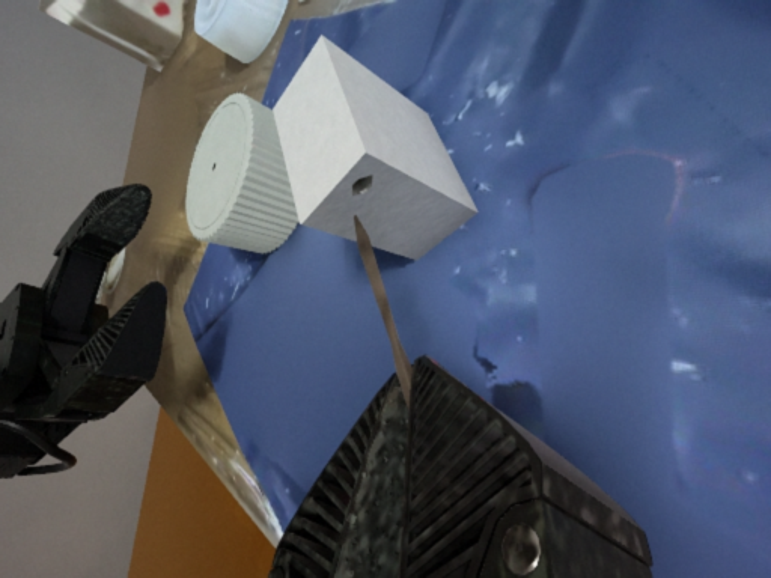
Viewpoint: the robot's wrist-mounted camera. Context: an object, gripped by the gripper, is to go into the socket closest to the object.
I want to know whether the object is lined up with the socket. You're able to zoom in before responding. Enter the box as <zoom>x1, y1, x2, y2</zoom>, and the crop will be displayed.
<zoom>290, 120, 450, 280</zoom>
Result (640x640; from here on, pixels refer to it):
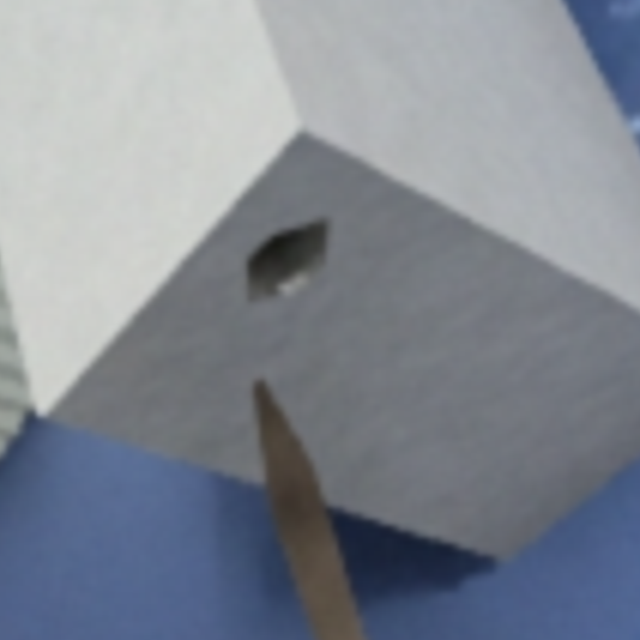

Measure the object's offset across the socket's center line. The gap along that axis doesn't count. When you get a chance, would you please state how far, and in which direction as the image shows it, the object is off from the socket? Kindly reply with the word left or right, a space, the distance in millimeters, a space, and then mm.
left 5.0 mm

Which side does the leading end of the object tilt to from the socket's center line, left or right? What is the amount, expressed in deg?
0.0°

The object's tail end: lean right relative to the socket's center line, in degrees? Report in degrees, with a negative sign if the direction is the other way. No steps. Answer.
0.0

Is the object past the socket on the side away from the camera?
Yes
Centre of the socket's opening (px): (287, 261)
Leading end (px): (258, 383)
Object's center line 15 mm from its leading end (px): (308, 539)
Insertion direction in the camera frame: [-0.28, -0.84, 0.46]
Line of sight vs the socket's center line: 47.8°
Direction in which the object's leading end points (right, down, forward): [-0.28, -0.84, 0.47]
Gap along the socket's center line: 4.4 mm
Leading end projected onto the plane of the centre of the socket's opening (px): (244, 340)
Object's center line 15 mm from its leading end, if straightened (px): (309, 541)
